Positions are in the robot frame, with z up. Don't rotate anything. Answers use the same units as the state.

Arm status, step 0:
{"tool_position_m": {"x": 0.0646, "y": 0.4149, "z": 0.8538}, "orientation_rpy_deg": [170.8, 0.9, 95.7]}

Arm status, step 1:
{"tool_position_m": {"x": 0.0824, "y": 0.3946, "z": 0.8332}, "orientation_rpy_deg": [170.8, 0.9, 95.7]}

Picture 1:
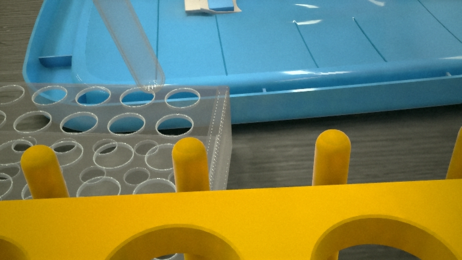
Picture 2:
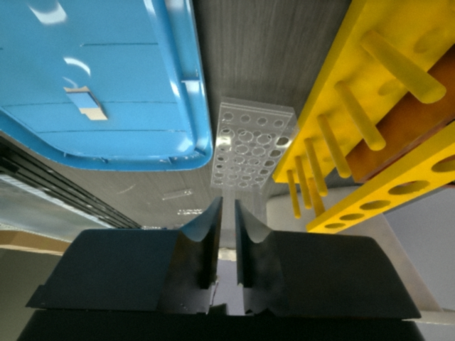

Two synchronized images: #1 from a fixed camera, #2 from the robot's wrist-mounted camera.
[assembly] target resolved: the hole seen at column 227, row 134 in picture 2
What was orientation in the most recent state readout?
[170.8, 0.9, 95.7]
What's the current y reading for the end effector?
0.3946 m
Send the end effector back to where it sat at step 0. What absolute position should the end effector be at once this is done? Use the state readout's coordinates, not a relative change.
{"x": 0.0646, "y": 0.4149, "z": 0.8538}
